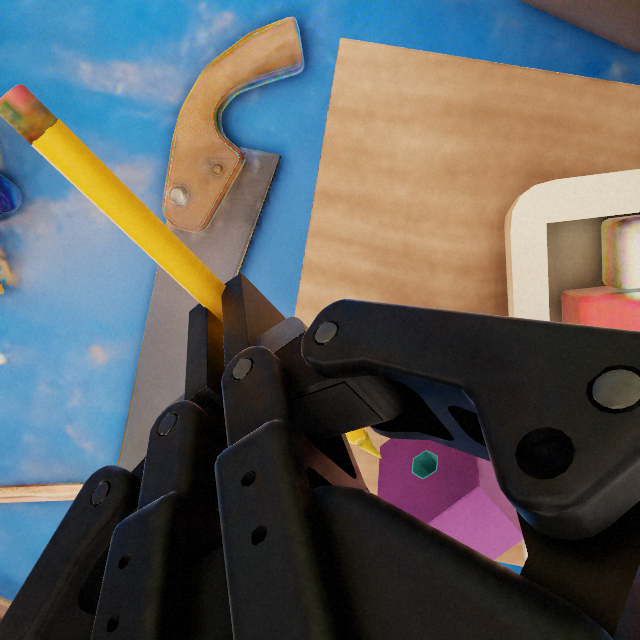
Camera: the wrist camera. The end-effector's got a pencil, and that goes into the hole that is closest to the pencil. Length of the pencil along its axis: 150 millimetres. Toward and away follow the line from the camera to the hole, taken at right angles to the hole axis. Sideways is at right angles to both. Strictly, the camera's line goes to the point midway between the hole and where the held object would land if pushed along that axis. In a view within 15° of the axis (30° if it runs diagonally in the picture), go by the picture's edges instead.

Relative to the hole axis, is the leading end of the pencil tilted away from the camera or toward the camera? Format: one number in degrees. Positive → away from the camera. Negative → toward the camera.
-2

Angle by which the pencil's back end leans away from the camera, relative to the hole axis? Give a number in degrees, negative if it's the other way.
2

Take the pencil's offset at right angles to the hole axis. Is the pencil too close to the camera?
No.

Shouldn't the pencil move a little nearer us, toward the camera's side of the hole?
Yes

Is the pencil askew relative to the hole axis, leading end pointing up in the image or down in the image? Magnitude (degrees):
Down, 1°
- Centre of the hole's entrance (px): (424, 464)
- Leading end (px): (381, 457)
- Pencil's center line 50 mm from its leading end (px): (299, 378)
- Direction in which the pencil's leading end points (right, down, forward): [0.57, 0.63, 0.53]
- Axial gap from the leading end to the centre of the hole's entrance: 15.8 mm
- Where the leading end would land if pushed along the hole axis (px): (401, 477)
